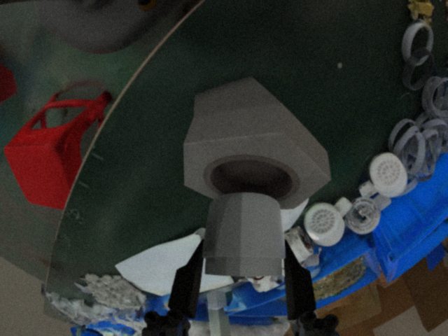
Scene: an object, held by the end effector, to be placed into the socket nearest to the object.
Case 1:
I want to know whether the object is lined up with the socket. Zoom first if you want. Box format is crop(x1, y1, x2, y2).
crop(170, 136, 370, 336)
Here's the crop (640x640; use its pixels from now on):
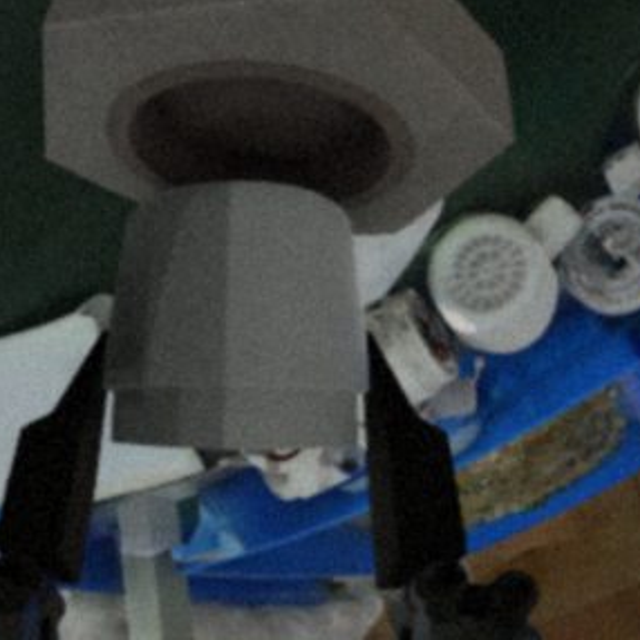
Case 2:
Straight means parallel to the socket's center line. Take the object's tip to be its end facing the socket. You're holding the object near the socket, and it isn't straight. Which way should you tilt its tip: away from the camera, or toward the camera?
away
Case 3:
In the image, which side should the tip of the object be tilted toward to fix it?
Right
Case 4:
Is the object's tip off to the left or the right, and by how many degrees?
The left, 7°
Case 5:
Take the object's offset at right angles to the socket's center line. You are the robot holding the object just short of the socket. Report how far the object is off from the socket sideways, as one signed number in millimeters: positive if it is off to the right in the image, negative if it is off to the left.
-3 mm
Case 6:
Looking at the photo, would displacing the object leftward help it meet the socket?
No
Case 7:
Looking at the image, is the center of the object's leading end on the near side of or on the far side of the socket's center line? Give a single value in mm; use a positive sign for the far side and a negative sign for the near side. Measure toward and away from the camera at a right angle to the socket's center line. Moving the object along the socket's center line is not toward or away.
+23
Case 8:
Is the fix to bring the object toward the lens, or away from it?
Toward the lens, 23 mm.
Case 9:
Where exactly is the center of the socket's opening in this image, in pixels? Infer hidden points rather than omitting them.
[258, 154]
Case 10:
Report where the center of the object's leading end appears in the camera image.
[238, 217]
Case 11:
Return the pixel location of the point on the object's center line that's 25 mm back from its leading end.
[237, 317]
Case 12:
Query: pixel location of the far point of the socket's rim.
[251, 207]
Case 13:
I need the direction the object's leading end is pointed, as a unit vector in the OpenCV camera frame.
[0.05, -0.87, 0.49]
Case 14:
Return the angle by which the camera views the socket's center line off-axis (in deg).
61
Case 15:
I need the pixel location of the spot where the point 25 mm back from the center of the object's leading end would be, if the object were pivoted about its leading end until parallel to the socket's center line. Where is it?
[225, 315]
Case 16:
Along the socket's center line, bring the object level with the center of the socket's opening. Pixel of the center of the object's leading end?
[241, 196]
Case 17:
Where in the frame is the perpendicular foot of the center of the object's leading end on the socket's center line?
[256, 177]
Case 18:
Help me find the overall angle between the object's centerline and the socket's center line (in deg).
7
